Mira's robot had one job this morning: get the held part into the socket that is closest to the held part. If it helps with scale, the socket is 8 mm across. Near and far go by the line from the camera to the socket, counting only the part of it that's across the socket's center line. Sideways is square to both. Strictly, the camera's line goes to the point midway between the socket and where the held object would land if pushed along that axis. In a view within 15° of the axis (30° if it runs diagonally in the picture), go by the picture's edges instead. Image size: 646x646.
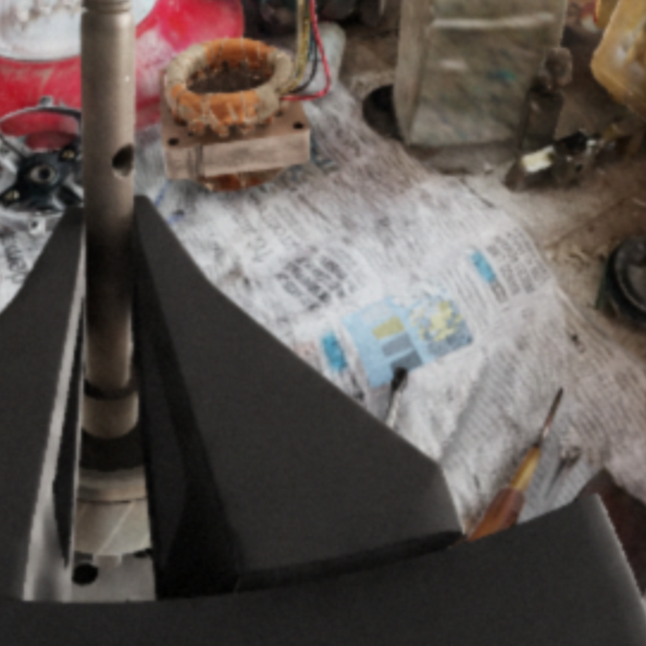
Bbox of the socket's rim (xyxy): [69, 560, 97, 585]
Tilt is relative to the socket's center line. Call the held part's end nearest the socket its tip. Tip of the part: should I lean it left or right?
Right.
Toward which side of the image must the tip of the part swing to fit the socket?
Right
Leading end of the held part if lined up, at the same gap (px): [80, 569]
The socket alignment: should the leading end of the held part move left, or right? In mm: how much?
8 mm left
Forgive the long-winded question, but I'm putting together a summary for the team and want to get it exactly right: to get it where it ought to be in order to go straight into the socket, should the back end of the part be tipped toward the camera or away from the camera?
Toward
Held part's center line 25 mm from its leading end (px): [107, 514]
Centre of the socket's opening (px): [83, 572]
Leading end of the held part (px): [107, 558]
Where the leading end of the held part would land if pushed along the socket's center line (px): [109, 561]
